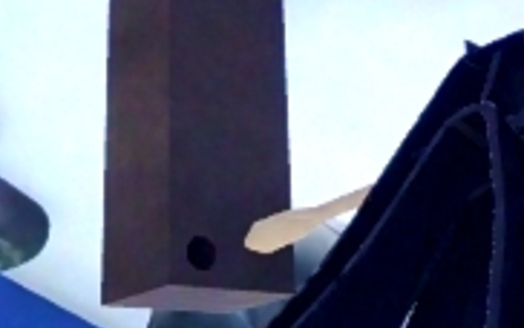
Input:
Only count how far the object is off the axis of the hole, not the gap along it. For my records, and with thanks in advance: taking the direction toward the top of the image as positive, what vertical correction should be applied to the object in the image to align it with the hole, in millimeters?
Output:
+0.7 mm
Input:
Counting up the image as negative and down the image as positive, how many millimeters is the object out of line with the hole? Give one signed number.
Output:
+0.7 mm
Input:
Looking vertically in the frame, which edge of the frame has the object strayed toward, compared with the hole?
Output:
The bottom edge
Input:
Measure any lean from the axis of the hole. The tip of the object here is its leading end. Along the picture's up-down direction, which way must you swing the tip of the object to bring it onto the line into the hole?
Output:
Upward
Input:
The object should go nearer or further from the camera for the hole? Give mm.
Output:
Further, 2.1 mm.
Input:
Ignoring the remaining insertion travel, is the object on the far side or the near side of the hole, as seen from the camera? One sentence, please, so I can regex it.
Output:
It is on the near side.
